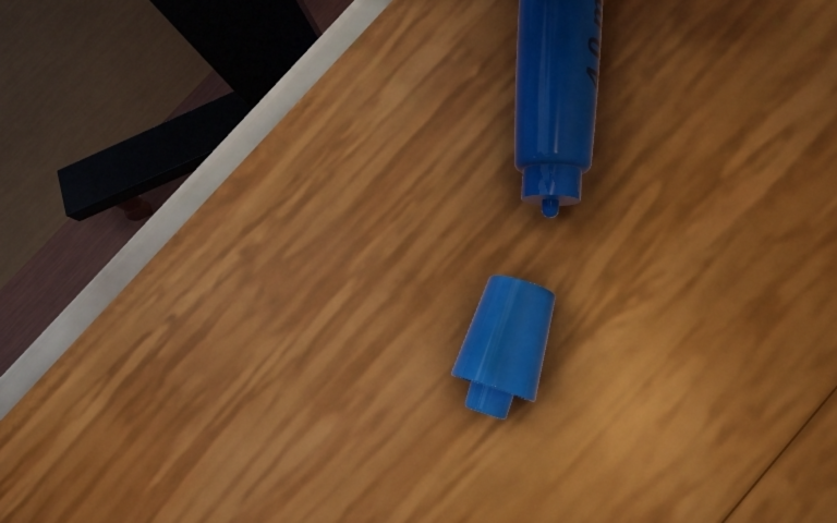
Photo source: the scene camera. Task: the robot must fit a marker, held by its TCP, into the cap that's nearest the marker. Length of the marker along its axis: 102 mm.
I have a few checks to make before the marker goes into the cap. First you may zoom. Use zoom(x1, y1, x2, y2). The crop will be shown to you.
zoom(390, 0, 780, 390)
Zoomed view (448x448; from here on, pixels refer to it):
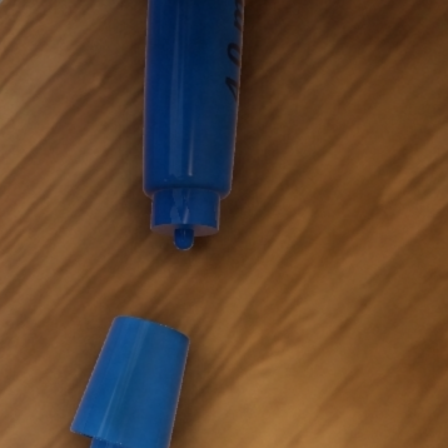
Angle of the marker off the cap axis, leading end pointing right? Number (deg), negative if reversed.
13
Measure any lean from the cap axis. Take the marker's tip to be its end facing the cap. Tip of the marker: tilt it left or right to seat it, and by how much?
Left by 13°
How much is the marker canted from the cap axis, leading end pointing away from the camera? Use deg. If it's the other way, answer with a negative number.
7
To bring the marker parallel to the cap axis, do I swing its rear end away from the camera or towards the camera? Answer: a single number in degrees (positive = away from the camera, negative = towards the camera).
7
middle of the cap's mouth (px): [151, 328]
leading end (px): [183, 250]
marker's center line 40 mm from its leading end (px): [193, 41]
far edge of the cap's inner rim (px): [150, 334]
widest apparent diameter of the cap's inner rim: 71 px
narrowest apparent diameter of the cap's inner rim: 13 px
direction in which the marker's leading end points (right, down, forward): [-0.07, 0.99, -0.09]
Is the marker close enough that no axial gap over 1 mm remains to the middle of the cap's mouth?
no
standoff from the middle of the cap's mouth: 15.4 mm
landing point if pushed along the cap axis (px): [160, 329]
